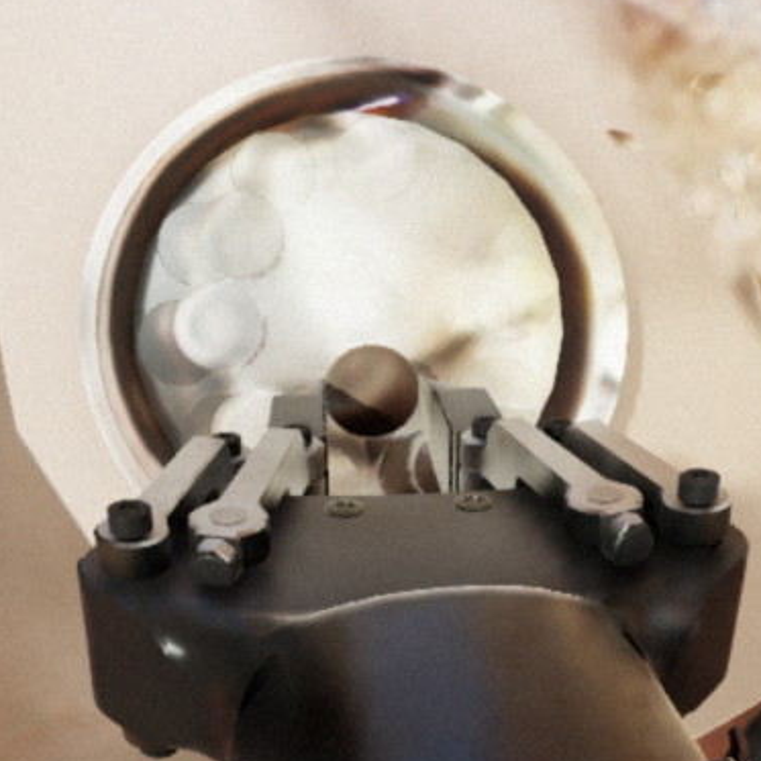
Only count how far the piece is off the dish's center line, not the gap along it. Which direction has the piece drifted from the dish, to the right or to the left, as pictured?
It has drifted to the right.
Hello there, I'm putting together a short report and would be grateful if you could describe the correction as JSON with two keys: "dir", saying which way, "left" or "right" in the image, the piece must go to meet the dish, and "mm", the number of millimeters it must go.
{"dir": "left", "mm": 5}
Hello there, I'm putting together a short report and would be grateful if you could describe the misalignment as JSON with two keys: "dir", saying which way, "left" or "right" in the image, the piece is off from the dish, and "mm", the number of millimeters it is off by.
{"dir": "right", "mm": 5}
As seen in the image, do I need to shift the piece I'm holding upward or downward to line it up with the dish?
upward
